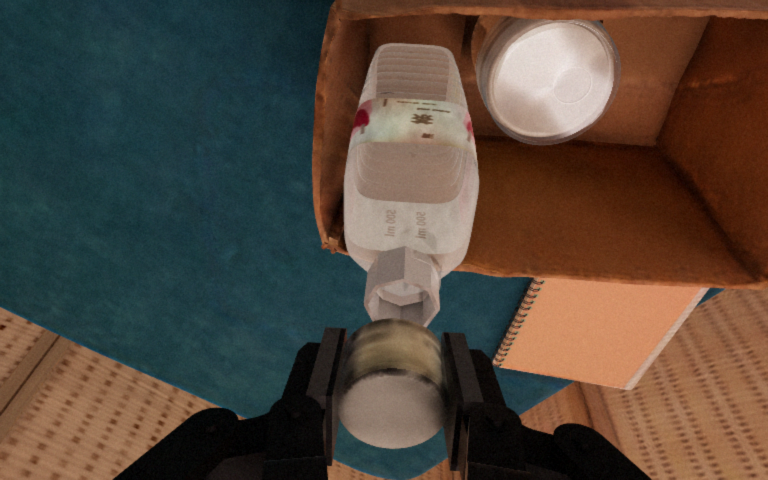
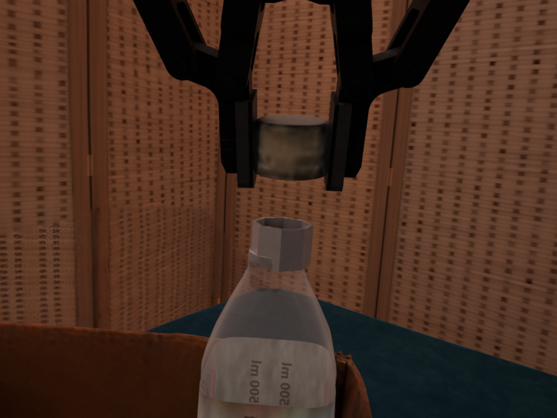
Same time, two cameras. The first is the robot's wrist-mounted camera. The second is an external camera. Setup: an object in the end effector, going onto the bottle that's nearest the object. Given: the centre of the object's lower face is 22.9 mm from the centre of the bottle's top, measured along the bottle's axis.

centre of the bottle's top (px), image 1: (401, 307)
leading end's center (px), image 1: (393, 360)
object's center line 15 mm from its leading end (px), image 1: (393, 395)
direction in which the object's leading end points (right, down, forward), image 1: [0.02, -0.46, 0.89]
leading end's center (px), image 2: (290, 170)
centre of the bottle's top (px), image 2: (282, 222)
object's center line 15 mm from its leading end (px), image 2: (292, 135)
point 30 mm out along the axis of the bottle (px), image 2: (287, 153)
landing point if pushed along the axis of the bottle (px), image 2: (287, 222)
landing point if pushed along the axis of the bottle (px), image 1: (395, 308)
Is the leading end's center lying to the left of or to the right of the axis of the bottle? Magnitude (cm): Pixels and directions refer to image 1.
0.21 cm left
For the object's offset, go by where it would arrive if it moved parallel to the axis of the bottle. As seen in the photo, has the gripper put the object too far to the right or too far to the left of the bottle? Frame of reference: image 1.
It has put it too far to the left.
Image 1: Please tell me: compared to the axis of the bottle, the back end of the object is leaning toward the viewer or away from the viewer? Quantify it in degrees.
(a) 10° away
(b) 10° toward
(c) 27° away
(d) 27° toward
b
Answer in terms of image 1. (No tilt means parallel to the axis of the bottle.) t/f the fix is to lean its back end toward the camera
false
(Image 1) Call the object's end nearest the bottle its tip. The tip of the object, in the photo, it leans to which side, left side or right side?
left
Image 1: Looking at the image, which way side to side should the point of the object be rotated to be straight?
Right
